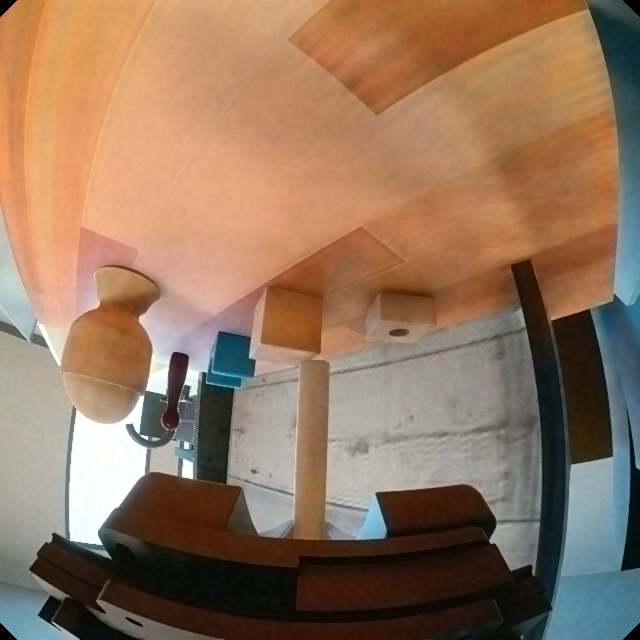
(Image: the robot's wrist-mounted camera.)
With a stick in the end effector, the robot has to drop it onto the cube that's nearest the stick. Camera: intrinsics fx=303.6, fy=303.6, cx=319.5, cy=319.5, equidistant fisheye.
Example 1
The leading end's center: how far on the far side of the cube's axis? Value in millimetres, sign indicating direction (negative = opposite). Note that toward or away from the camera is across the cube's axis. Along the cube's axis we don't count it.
4.2
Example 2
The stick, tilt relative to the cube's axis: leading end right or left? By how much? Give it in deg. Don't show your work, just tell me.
left, 1 deg
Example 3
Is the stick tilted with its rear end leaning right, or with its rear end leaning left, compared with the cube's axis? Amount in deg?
right, 1 deg
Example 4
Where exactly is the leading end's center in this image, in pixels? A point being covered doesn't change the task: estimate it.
(314, 362)
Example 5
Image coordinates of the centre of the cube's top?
(282, 356)
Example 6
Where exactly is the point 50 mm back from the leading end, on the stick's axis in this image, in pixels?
(312, 462)
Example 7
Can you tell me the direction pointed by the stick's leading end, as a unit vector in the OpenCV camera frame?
[0.02, -0.94, 0.34]
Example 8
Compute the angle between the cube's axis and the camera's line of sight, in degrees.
74 deg
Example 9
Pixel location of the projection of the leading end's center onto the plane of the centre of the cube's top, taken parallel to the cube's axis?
(314, 361)
